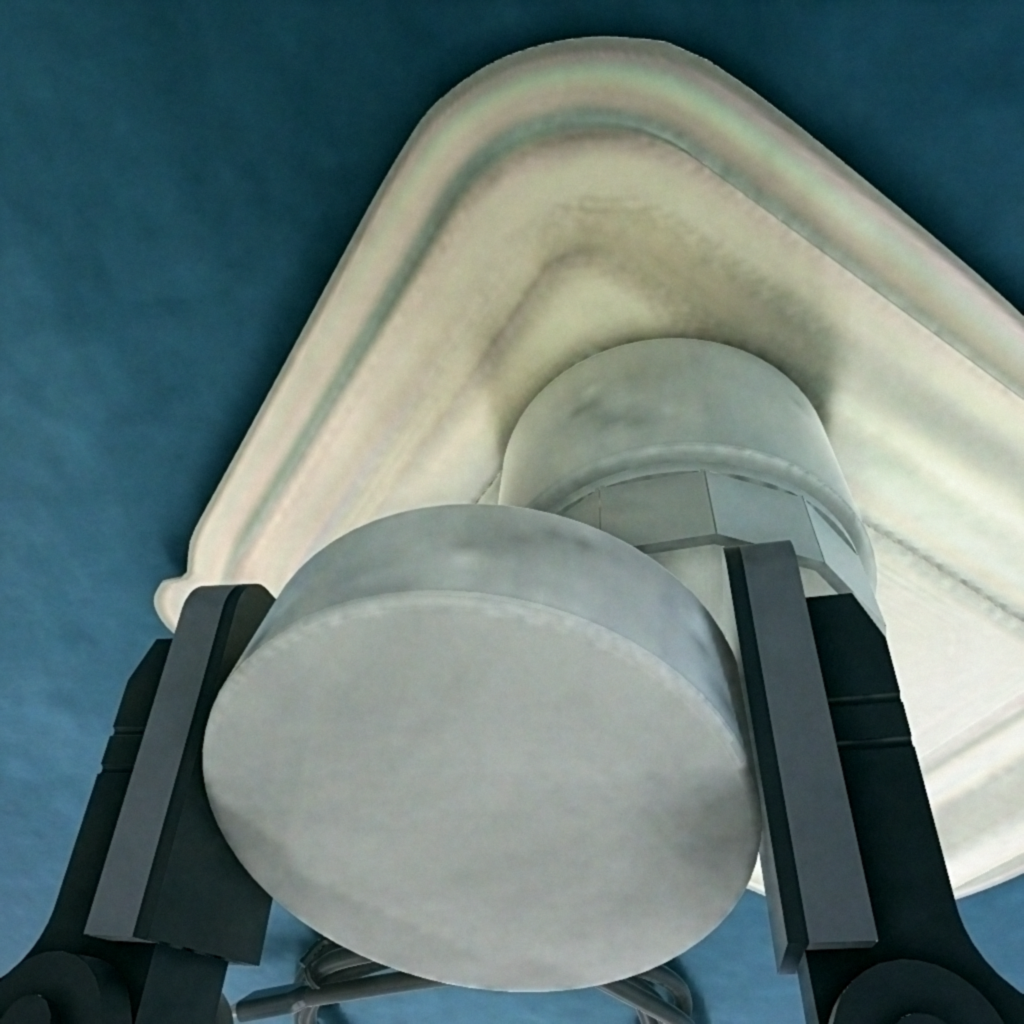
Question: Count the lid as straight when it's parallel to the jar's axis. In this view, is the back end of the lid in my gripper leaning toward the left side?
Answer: Yes

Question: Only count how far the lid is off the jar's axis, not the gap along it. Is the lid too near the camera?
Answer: Yes

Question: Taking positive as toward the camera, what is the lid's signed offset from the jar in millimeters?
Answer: +6.9 mm

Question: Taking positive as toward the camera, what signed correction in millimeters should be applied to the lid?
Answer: -6.9 mm

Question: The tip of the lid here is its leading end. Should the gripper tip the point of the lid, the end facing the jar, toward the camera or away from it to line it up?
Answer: Toward the camera

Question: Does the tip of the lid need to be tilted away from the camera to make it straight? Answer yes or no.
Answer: no

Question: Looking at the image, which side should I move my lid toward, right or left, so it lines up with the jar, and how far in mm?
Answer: Right, 22.1 mm

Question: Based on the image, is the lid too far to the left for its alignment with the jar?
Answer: Yes

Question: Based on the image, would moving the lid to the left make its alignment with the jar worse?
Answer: Yes
